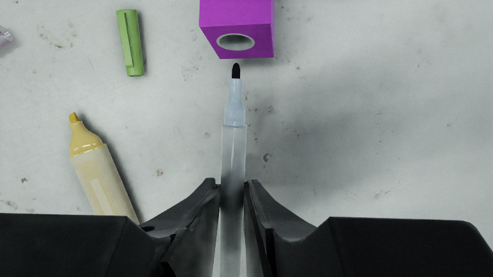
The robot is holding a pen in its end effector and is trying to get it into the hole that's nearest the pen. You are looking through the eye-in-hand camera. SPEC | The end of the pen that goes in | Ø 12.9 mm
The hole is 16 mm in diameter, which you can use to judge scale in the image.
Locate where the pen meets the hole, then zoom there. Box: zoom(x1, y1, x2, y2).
zoom(160, 10, 330, 180)
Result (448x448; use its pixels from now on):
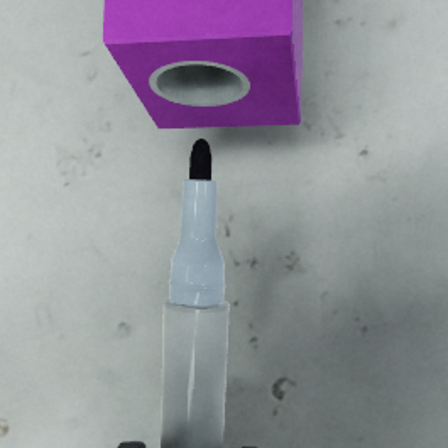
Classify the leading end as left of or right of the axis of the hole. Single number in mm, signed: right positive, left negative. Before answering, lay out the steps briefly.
Leading end at (201, 138), hole at (199, 85)
Gap along the axis ≈ 9.2 mm
Pushed straight in, it lands at (202, 91)
Its miss has a component of 3.3 px right
Scale that way ≈ 5.36 px/mm
Offset = 3.3 / 5.36 = 0.6 mm
Final answer: 0.6
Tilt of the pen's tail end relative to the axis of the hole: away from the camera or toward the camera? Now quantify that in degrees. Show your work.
If it were straight, the pen would be seen about 69° from end-on
It's seen about 88° from end-on
Its tail end leans 88 - 69 = 19° away from the camera, so its leading end points toward the camera
Final answer: away, 19 deg
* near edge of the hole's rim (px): (200, 64)
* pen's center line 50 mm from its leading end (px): (193, 392)
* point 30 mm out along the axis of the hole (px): (195, 245)
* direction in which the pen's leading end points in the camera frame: [0.04, -0.97, -0.24]
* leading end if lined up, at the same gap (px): (198, 133)
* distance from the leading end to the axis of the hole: 2.4 mm
